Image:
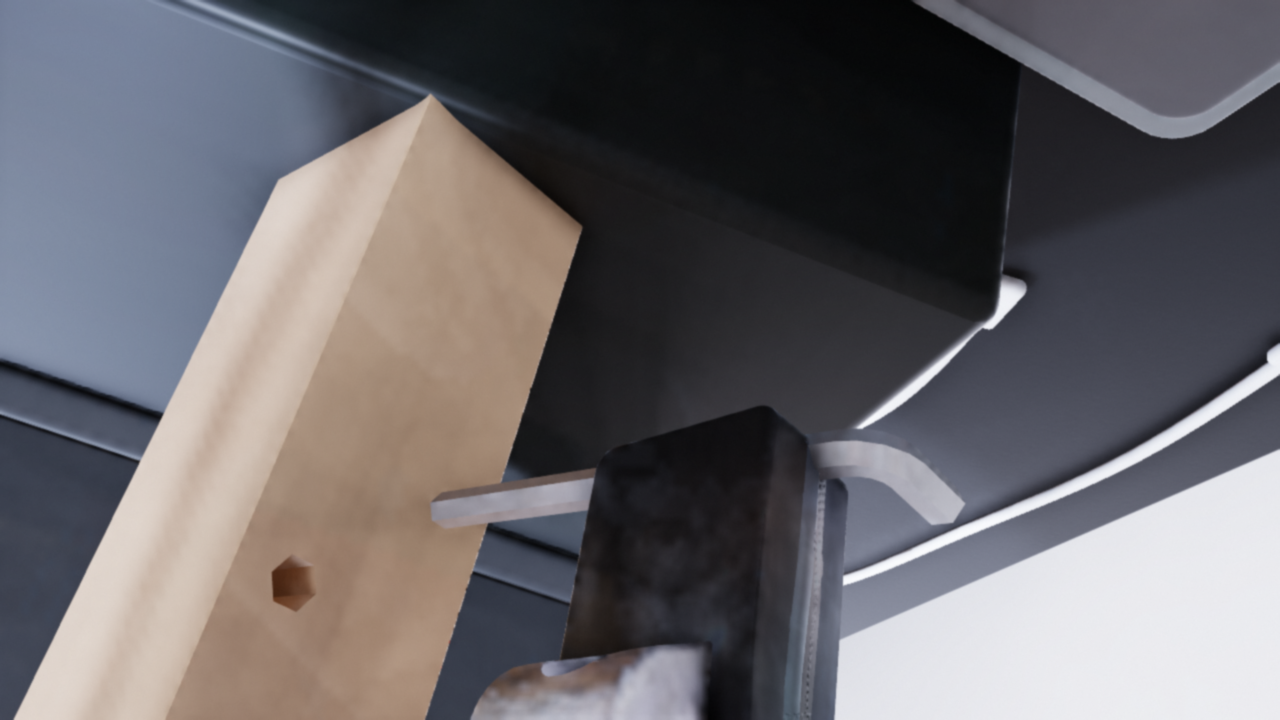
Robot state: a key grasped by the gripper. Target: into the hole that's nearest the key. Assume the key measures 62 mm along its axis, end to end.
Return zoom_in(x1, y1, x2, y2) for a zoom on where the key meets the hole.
zoom_in(220, 210, 730, 720)
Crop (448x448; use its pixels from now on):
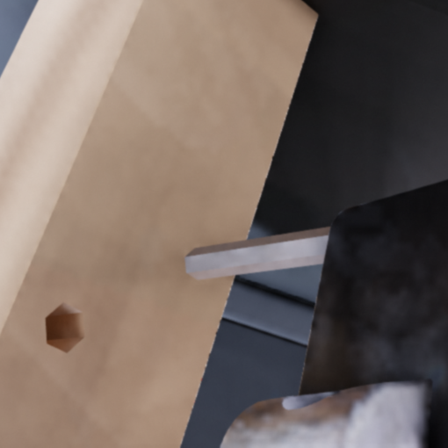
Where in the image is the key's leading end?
(196, 263)
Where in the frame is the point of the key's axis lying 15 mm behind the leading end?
(272, 253)
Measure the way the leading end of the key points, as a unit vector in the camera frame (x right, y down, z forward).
[-0.76, 0.17, 0.62]
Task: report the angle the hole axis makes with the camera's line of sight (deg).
30.7 degrees
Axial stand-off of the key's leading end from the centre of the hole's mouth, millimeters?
32.3 mm
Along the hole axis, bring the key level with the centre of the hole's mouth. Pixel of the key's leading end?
(71, 283)
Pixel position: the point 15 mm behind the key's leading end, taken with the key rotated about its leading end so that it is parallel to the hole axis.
(267, 252)
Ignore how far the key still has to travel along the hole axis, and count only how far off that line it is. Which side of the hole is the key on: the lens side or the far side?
the far side
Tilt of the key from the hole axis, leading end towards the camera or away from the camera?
towards
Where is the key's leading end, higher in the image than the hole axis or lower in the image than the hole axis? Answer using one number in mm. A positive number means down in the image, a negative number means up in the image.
-6.8
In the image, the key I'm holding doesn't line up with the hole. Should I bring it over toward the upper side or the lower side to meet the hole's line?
lower
